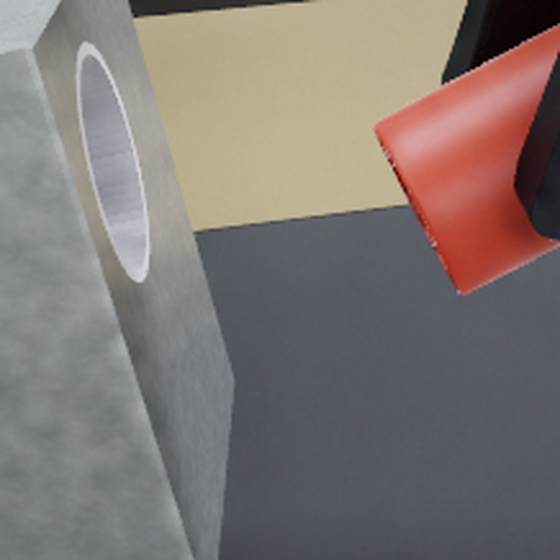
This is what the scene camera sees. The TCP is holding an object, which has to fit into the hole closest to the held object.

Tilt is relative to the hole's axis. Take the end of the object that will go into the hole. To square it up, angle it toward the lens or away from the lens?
Away from the lens
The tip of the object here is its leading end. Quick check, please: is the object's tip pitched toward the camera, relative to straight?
Yes
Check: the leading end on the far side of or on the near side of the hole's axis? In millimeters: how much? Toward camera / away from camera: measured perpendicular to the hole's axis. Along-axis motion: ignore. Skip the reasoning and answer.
near side, 7.1 mm
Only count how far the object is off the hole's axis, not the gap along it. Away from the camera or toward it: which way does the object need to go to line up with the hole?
away
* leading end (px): (416, 210)
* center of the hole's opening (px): (115, 163)
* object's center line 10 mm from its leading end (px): (508, 162)
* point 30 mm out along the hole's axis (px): (395, 100)
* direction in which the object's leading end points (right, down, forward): [-0.88, 0.46, 0.15]
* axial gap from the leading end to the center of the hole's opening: 29.9 mm
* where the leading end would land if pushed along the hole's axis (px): (124, 272)
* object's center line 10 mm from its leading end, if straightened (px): (518, 189)
